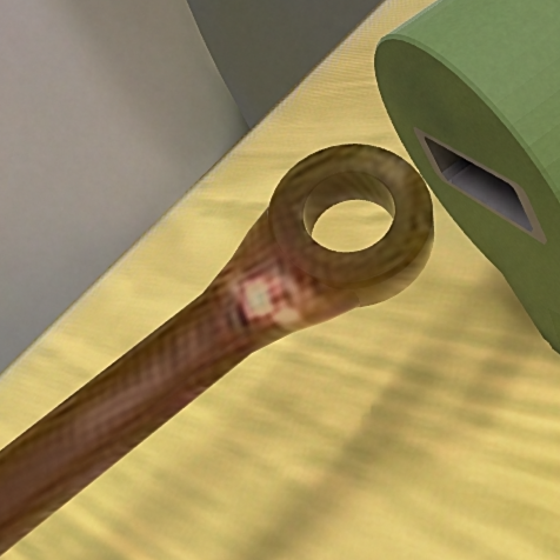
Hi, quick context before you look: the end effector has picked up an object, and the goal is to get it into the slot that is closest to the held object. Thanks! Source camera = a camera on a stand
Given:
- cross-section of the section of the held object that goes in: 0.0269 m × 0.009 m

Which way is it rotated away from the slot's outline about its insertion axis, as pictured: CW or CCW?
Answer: CW
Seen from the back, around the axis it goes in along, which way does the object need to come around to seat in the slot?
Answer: Counterclockwise
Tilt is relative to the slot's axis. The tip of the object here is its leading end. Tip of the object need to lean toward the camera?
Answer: Yes
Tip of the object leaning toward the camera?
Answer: No
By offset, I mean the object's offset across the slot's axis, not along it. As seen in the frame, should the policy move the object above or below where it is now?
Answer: Below
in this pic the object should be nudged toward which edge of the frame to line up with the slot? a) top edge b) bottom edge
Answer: b
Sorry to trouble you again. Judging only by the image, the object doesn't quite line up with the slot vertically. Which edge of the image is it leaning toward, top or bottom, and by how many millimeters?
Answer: Top, 7.0 mm
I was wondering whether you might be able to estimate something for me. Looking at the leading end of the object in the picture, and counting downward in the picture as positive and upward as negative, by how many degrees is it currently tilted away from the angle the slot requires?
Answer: -2°
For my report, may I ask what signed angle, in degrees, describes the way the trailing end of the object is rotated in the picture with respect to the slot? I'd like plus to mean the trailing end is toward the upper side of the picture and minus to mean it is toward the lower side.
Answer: -2°
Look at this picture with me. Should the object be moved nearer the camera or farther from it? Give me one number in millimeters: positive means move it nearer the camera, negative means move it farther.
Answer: +4.9 mm
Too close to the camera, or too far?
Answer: Too far.
